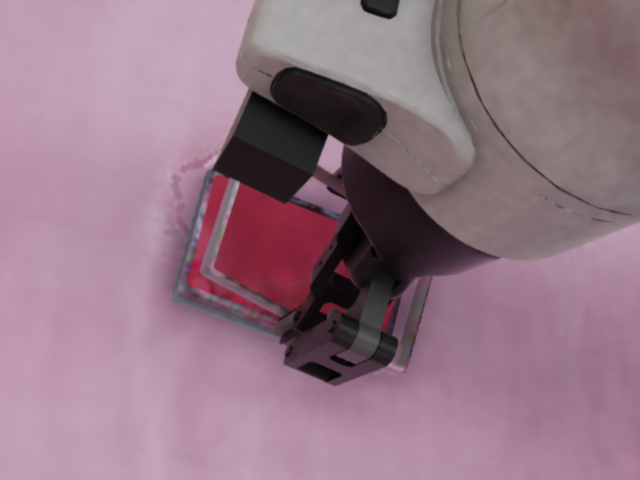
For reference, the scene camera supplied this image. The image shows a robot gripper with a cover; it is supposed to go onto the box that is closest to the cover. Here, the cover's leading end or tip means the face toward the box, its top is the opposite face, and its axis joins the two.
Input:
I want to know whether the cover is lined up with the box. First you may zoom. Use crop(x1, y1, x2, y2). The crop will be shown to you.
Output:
crop(100, 70, 490, 460)
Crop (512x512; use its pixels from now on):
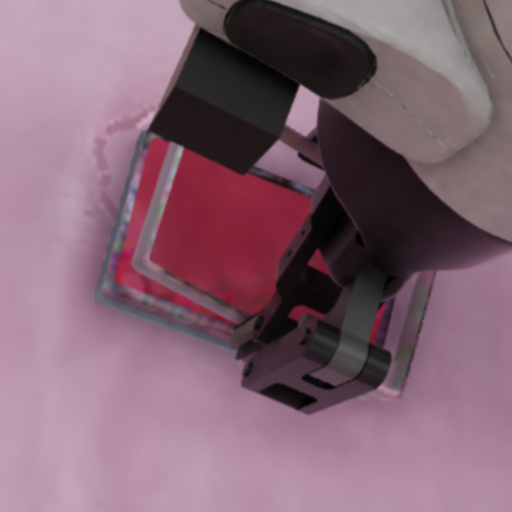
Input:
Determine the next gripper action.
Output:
Swing the cover's top 15 deg to the left and 5 deg toward the top of the picture, pivoting on its leading end. Roll it 3 deg anticlockwise, as seen from its top. Move the cover 6.3 mm to the left and 1.7 mm toward the top of the picture. Then push it straight on.
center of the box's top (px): (261, 255)
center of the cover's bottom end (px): (291, 245)
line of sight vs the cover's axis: 34 deg
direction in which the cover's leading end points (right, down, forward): [-0.53, 0.19, 0.83]
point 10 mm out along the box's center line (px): (268, 248)
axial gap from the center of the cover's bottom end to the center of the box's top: 21.7 mm
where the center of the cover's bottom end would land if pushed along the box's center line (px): (276, 260)
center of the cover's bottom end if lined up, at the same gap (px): (276, 240)
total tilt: 16 deg
